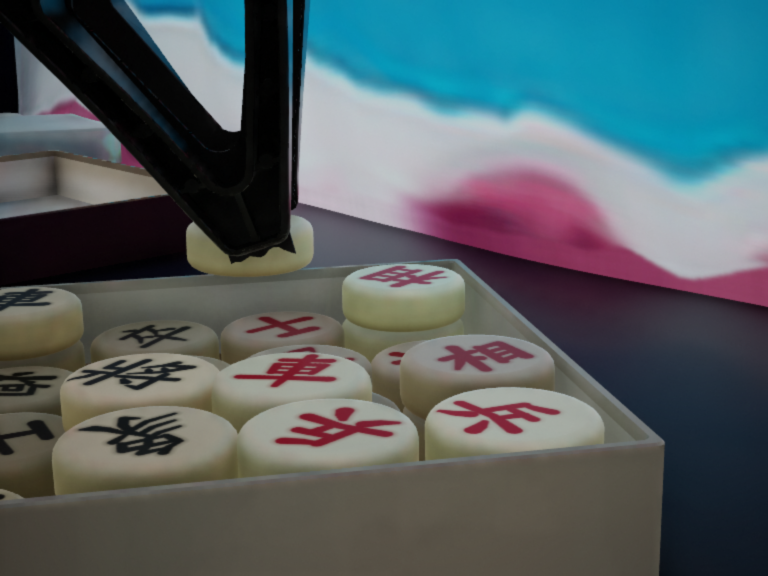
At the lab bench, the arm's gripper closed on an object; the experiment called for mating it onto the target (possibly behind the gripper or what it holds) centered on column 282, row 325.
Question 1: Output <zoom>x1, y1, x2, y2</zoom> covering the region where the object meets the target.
<zoom>110, 140, 430, 460</zoom>
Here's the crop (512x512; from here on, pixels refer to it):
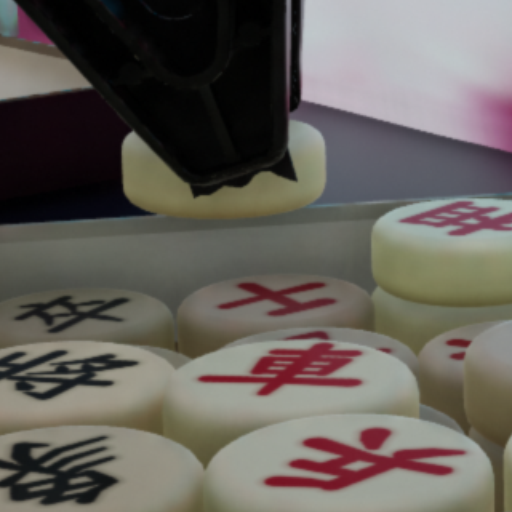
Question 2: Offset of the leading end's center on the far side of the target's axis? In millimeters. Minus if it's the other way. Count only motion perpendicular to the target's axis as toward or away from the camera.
1.0
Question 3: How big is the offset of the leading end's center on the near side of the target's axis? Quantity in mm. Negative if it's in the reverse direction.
-1.0
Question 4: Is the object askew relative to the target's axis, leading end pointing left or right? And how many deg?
1° left
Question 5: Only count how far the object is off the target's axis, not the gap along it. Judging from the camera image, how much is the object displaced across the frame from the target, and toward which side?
6.1 mm toward the left
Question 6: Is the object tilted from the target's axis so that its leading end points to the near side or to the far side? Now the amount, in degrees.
0°
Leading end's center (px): (225, 198)
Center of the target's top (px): (275, 297)
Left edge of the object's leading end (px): (124, 201)
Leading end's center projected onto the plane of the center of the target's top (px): (229, 297)
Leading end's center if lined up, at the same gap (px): (271, 198)
